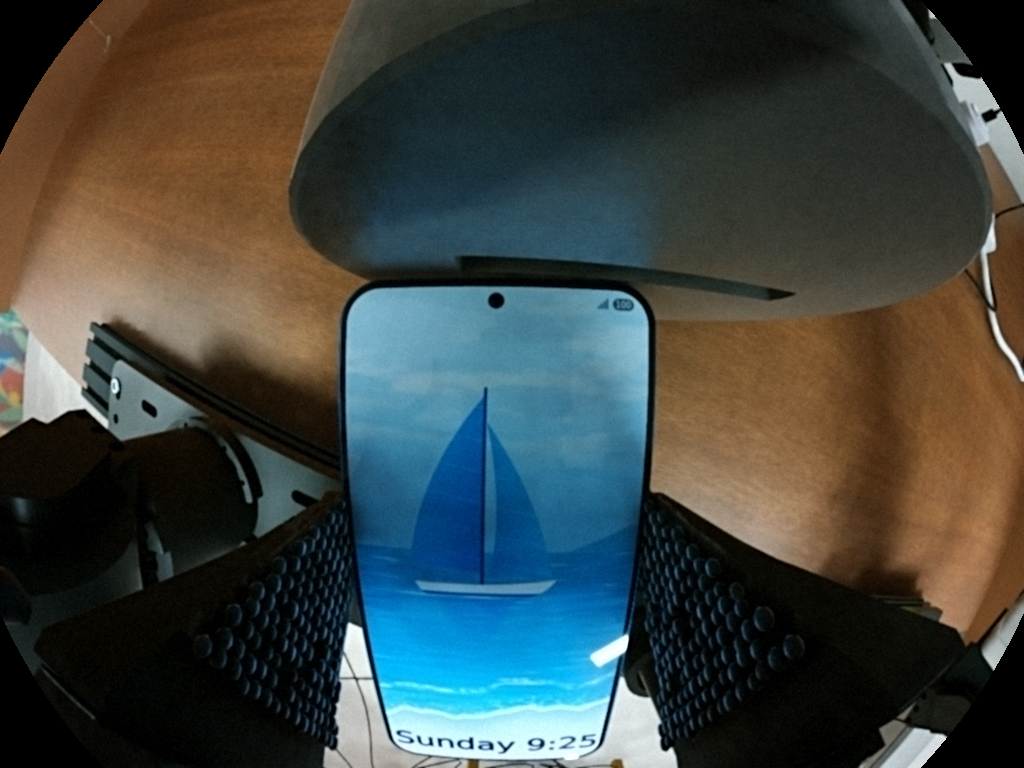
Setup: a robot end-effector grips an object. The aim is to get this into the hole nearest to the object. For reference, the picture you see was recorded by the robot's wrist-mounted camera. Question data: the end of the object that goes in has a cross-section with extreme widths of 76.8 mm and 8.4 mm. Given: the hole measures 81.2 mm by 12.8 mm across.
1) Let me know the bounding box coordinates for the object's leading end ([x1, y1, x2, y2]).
[367, 275, 637, 289]
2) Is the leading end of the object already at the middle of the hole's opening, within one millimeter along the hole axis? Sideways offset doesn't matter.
yes
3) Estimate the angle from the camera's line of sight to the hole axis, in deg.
75.6
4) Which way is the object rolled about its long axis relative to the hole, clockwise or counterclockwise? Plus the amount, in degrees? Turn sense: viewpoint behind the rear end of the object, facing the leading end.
0.1 degrees clockwise
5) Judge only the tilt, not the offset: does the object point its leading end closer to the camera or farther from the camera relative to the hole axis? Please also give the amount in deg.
0.5 degrees farther
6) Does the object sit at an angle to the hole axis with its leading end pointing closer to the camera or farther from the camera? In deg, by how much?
0.5 degrees farther
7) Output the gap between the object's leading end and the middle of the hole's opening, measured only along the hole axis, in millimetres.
0.7
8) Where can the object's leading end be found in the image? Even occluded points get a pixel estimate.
[501, 279]
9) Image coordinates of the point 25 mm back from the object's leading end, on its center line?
[498, 384]
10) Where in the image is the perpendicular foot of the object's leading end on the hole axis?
[643, 278]
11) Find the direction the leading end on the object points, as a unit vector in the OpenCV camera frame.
[0.03, -1.00, -0.03]
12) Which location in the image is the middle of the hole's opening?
[643, 276]
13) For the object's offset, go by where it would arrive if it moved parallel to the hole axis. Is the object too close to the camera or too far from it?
Too far
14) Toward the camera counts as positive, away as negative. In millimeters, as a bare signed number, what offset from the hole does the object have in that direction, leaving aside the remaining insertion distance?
-5.5
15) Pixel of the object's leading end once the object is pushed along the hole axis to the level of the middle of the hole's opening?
[501, 276]
